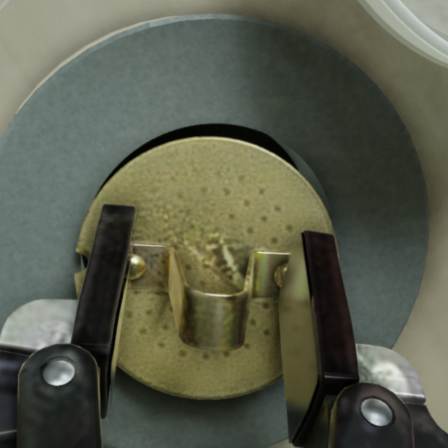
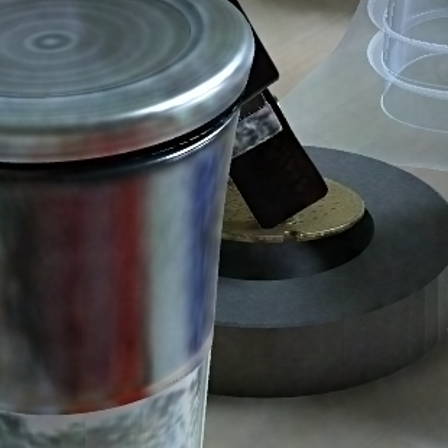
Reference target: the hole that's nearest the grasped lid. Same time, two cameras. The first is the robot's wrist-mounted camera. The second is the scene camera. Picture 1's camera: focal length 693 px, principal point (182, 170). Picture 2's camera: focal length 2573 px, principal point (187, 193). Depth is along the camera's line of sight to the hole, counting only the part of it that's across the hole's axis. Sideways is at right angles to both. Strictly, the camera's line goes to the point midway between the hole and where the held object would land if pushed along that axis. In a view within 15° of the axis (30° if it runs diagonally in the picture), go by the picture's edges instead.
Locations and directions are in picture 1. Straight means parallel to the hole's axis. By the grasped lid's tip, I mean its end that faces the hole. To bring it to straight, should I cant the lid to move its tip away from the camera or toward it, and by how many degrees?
Tip toward the camera, 9°
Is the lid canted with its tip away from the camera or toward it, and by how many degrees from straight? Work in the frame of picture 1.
Tip away from the camera, 9°
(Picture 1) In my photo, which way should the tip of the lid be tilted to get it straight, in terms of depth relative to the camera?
Toward the camera
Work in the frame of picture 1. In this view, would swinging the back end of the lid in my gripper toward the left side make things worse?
Yes
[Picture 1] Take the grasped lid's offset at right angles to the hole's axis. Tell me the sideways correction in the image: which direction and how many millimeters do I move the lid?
Right, 2.6 mm
